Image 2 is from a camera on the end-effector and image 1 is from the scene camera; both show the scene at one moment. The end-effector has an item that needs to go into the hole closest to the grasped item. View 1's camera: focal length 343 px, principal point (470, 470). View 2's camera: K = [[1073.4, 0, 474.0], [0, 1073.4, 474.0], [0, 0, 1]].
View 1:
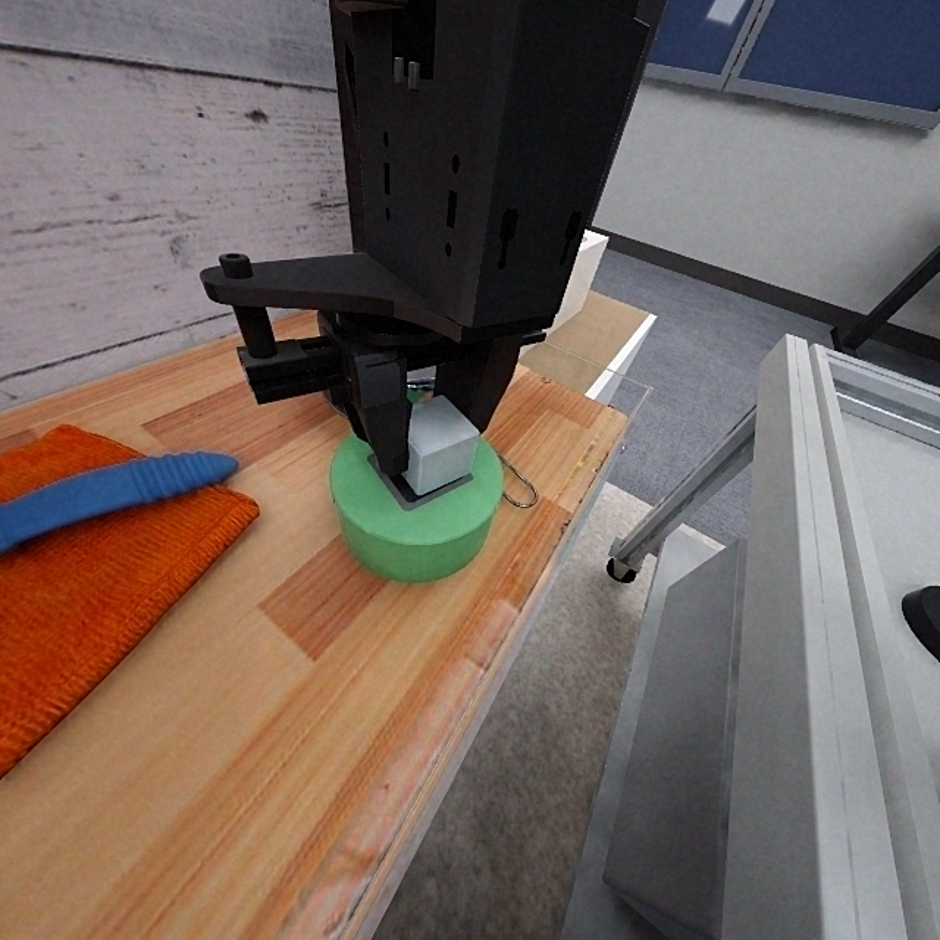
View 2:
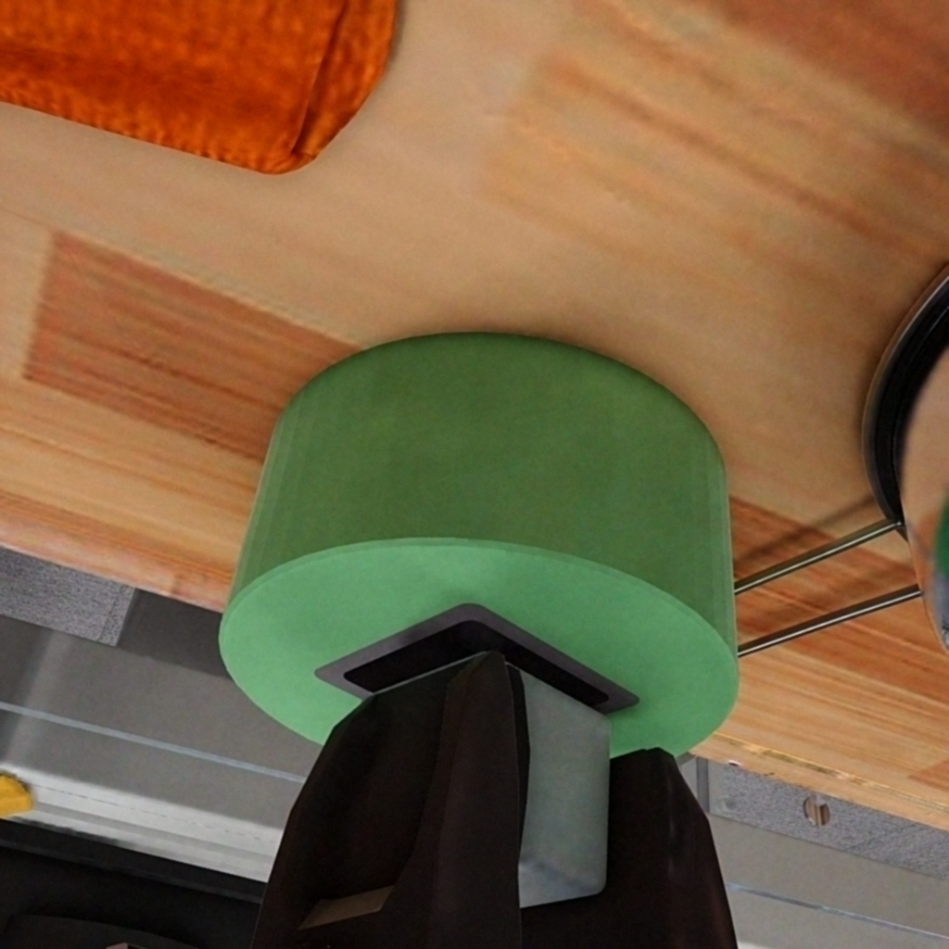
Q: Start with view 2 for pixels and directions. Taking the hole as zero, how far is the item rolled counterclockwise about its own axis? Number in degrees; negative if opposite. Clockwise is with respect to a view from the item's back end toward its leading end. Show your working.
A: Across its leading end, its midline runs from (418, 670) to (547, 736)
Matched to the hole, that would run from (417, 670) to (547, 736)
So it's rolled about 1° clockwise
So: -1
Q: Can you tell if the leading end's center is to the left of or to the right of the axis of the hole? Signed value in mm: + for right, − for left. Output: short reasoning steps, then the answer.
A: Leading end at (485, 704), hole at (474, 687)
Gap along the axis ≈ 1.0 mm
Pushed straight in, it lands at (486, 698)
Its miss has a component of 12.3 px right
Scale that way ≈ 7.43 px/mm
Offset = 12.3 / 7.43 = 1.7 mm
So: 1.7
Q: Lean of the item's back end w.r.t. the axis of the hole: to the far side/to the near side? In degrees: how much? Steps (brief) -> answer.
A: If it were straight, the item would be seen about 65° from end-on
It's seen about 66° from end-on
Its back end leans 66 - 65 = 1° to the far side, so its leading end points to the near side
So: 1° to the far side
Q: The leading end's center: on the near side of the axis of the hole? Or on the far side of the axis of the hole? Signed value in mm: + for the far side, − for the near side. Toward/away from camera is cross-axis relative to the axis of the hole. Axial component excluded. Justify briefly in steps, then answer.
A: View 2: leading end at (485, 704), hole at (474, 687)
View 1: leading end at (428, 464), hole at (420, 467)
Let g be the gap along the axis, d the offset away from view 2's camera, and s the offset to the right in view 2
s ≈ 1.7 mm
In view 2 it looks 2.2 mm out along the axis: 0.9 g + 0.44 d = 2.2
In view 1 it looks 3.3 mm across the axis (right is positive): 0.97 d + 0.24 s = 3.3
Solving: g = 1.0 mm, d = 3.0 mm
So: 3.0
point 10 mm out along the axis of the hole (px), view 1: (421, 450)
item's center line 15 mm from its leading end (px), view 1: (431, 437)
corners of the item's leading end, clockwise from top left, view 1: (385, 455), (438, 436), (471, 474), (417, 498)
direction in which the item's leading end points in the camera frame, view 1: [-0.17, 0.65, 0.74]
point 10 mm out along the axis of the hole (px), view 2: (467, 758)
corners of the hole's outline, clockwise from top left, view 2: (337, 675), (472, 616), (614, 698), (476, 744)
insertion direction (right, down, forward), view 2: [0.10, -0.79, 0.61]
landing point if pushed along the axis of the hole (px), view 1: (428, 466)
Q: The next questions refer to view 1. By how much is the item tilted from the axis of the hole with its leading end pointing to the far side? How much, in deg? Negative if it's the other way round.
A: 0
